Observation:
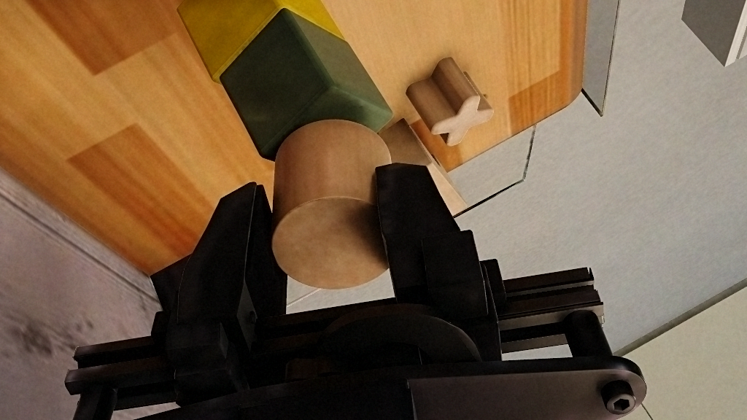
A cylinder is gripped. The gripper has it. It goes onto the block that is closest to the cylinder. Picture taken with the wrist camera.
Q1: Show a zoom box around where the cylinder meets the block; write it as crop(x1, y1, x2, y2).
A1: crop(150, 70, 460, 380)
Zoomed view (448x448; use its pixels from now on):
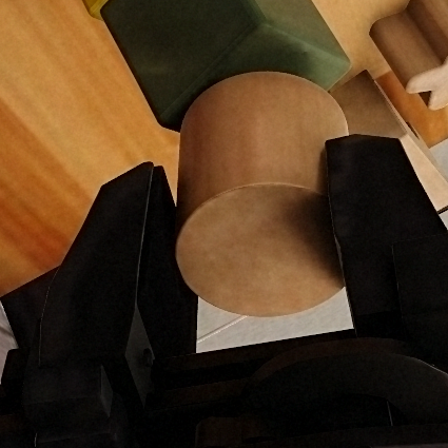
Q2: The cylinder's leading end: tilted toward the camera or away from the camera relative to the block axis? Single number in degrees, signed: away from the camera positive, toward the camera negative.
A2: 24
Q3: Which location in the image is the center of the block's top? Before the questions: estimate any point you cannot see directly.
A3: x=260, y=97
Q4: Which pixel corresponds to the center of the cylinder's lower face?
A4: x=264, y=138
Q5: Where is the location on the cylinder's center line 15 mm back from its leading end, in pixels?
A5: x=266, y=197
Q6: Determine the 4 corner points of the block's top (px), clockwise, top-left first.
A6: x=156, y=129, x=264, y=23, x=358, y=67, x=256, y=160
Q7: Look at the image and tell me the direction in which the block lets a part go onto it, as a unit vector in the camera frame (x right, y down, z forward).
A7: [-0.44, -0.77, 0.45]
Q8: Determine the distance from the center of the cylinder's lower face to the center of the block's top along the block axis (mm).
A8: 8.0 mm
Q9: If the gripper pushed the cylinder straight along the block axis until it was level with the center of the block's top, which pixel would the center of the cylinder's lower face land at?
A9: x=244, y=103
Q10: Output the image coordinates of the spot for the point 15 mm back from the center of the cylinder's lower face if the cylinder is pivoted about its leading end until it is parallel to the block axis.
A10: x=303, y=207
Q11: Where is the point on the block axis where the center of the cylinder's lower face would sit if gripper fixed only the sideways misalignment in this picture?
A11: x=280, y=131
